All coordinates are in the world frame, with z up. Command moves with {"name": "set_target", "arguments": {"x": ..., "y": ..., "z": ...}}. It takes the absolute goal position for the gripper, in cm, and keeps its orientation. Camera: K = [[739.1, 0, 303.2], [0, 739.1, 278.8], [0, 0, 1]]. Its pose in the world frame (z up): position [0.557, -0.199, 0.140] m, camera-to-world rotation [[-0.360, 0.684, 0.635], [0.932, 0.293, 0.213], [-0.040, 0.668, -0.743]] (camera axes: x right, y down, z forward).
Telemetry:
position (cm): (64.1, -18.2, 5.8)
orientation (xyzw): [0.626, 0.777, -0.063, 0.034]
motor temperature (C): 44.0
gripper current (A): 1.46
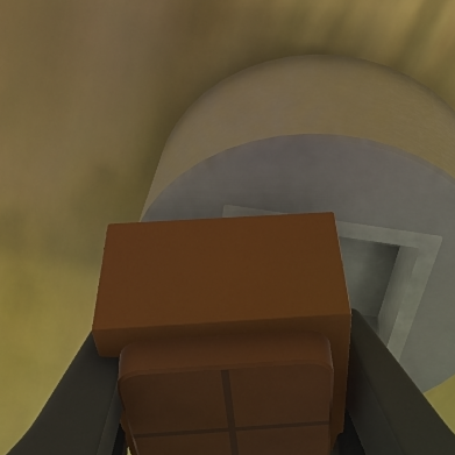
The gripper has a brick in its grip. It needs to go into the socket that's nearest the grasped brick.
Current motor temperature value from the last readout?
44.0 C
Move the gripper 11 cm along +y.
{"name": "set_target", "arguments": {"x": 64.1, "y": -7.2, "z": 5.8}}
